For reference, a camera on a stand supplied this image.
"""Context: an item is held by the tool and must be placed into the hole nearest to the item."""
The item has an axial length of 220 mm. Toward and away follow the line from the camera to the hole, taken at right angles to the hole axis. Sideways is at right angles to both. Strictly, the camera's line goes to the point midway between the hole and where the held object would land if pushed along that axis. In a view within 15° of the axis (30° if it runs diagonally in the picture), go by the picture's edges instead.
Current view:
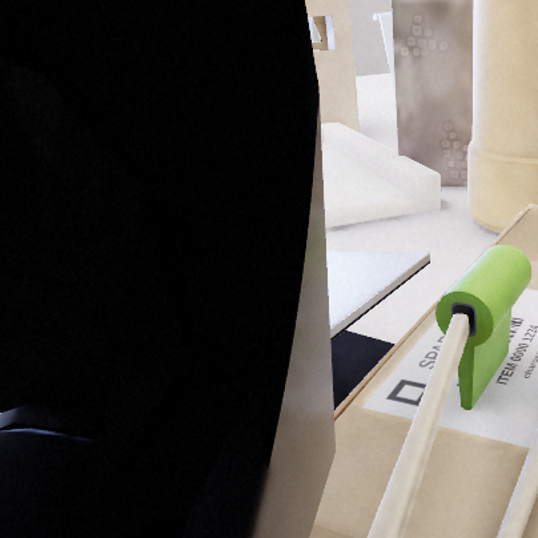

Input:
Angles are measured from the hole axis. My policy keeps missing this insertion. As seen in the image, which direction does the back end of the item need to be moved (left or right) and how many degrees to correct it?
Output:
Left, 10.9 degrees

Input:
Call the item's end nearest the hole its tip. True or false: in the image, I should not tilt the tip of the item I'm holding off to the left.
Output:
True
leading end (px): (461, 323)
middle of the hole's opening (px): (463, 319)
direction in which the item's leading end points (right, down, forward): [0.25, -0.51, 0.82]
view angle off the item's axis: 33.1°
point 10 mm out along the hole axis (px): (445, 341)
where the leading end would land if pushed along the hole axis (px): (464, 319)
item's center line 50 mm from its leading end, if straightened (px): (332, 477)
